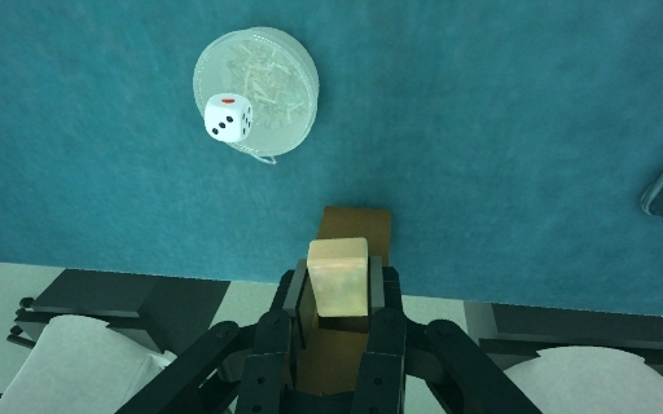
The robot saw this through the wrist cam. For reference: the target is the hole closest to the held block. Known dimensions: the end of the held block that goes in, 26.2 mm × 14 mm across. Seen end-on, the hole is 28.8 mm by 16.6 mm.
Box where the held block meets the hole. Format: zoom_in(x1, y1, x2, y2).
zoom_in(270, 210, 430, 370)
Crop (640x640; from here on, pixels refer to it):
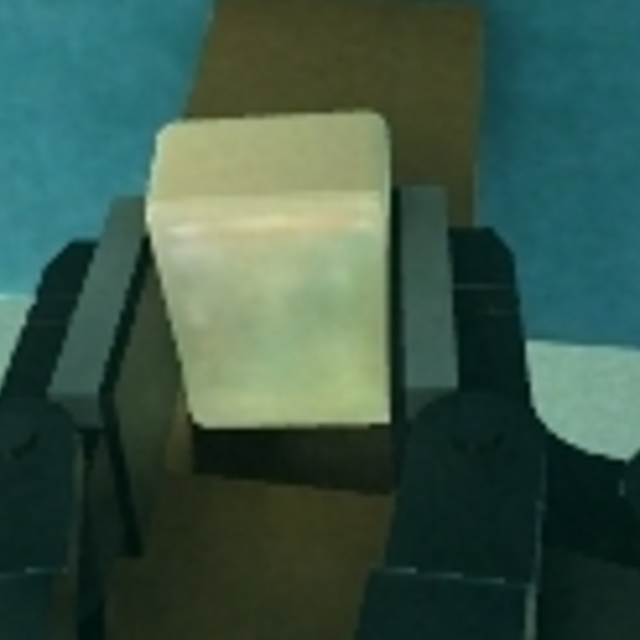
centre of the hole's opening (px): (285, 427)
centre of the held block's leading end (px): (297, 385)
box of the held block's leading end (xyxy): [194, 340, 396, 432]
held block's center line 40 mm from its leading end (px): (263, 172)
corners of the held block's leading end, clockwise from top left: (204, 342), (396, 340), (396, 432), (194, 432)
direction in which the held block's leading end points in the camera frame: [0.12, 0.76, 0.63]
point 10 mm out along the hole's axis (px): (284, 377)
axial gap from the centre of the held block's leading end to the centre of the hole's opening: 2.4 mm
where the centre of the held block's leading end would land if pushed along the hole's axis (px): (297, 397)
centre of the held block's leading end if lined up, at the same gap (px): (285, 415)
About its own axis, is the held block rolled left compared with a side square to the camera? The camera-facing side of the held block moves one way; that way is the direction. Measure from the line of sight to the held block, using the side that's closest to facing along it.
yes
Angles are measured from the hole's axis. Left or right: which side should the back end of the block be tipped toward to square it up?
Right
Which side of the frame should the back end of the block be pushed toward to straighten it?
Right
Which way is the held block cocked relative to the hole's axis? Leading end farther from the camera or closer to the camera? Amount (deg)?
farther, 2.4°
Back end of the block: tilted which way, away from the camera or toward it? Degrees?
Toward the camera, 2.4°
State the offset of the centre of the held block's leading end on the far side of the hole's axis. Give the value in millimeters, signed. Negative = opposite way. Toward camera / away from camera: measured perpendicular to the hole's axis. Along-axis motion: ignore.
4.6
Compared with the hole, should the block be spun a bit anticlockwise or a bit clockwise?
clockwise
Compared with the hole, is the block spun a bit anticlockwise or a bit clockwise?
anticlockwise
